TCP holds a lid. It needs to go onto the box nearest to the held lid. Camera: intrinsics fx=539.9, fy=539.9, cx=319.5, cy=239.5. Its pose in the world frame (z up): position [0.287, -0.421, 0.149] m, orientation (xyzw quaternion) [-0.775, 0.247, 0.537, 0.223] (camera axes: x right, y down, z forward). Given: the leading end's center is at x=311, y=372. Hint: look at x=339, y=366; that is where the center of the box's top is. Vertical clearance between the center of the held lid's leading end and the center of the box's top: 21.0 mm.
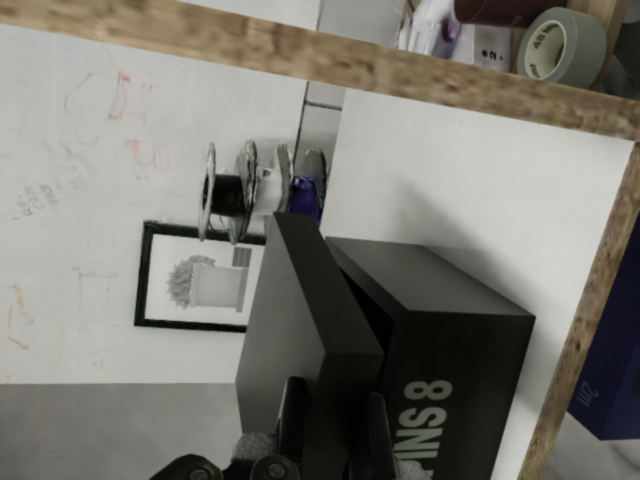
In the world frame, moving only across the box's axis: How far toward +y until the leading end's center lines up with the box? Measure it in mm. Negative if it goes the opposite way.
11.0
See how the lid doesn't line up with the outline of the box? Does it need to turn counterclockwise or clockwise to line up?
counterclockwise
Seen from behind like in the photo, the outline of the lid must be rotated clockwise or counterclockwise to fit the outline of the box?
counterclockwise
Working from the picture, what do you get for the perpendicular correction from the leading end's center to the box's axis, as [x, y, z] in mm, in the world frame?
[-17.0, 11.0, 0.0]
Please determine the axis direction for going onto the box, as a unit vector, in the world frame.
[0.00, 0.00, -1.00]
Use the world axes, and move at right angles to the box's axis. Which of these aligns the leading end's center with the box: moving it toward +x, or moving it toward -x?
-x
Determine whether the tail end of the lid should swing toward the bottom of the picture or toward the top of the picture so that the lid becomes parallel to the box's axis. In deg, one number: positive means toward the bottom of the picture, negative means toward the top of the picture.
1
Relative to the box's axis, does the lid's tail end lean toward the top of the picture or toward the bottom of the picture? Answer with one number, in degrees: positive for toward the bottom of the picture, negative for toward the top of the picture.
-1
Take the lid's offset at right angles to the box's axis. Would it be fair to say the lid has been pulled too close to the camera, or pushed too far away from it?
pulled
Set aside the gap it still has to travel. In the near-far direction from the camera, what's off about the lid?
It's too near the camera.
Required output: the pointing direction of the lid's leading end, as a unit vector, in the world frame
[-0.01, -0.02, -1.00]
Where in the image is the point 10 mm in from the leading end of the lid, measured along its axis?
x=288, y=371
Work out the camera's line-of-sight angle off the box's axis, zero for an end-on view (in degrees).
68
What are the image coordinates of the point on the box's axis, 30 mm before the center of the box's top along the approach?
x=277, y=366
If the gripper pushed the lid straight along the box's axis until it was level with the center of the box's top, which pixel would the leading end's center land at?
x=356, y=372
